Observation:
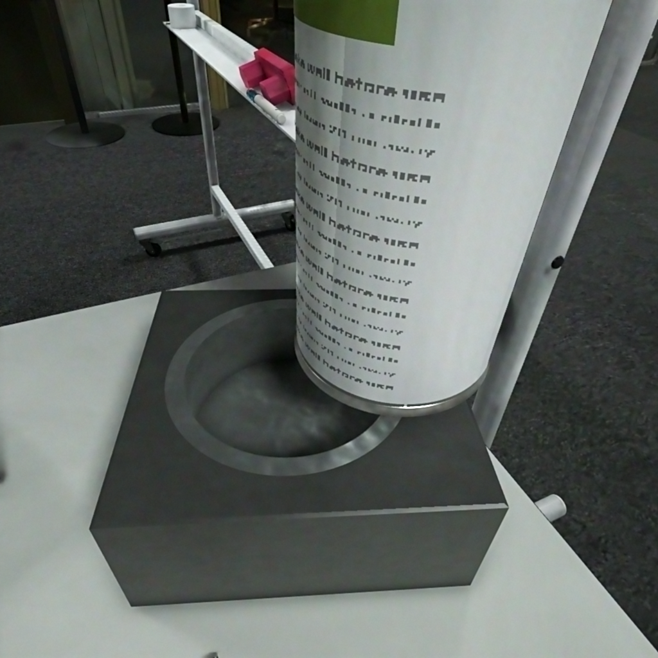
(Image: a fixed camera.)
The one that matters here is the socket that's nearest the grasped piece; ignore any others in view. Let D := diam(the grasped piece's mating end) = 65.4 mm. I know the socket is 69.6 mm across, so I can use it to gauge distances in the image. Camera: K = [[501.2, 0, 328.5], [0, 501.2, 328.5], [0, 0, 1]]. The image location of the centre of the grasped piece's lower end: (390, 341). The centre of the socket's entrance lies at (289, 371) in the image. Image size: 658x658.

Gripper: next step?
Move the grasped piece 33.7 mm left and 8.7 mm closer to the camera. Then guide it straight in.
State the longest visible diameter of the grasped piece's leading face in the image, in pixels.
196
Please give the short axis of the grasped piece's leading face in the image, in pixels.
130
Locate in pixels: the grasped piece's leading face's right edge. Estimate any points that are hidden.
(487, 347)
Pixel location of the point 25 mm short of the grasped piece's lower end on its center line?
(400, 280)
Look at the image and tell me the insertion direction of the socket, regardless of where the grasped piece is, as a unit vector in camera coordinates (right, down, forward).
[-0.03, 0.76, 0.65]
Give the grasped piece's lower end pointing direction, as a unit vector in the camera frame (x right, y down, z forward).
[-0.04, 0.75, 0.66]
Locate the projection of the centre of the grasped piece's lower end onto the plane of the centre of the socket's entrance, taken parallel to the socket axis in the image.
(387, 360)
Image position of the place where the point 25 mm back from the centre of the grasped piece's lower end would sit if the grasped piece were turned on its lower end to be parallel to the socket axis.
(400, 280)
